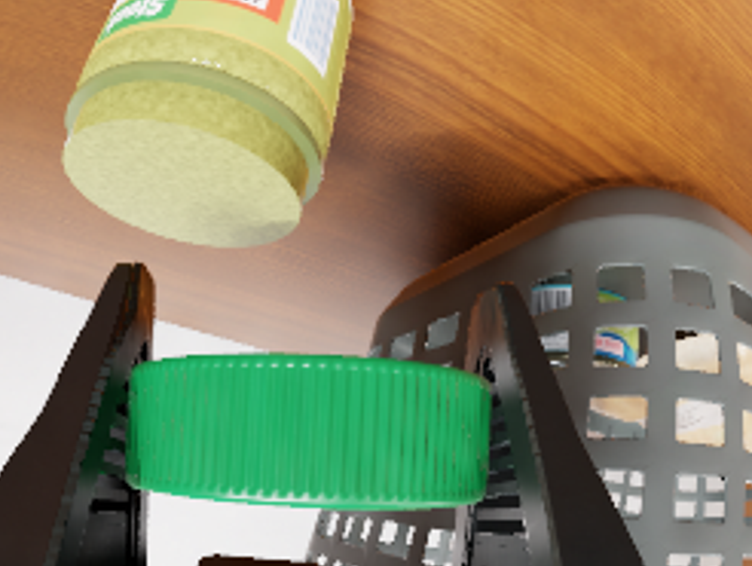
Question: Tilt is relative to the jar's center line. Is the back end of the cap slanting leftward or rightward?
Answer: It slants rightward.
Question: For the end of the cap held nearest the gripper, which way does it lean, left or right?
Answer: right
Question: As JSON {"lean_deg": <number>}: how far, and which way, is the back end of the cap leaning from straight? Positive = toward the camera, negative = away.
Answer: {"lean_deg": -3}
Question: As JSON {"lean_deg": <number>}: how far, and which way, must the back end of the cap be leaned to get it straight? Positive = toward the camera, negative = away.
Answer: {"lean_deg": 3}
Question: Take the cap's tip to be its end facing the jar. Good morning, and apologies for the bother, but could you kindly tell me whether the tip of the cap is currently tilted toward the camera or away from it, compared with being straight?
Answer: Toward
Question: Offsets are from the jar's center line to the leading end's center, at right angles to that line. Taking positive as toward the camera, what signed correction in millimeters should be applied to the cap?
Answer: -19.5 mm
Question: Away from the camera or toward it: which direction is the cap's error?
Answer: Toward the camera.
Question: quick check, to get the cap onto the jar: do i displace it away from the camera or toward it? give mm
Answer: away from the camera, 19.5 mm
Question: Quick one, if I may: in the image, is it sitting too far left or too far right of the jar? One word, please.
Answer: right
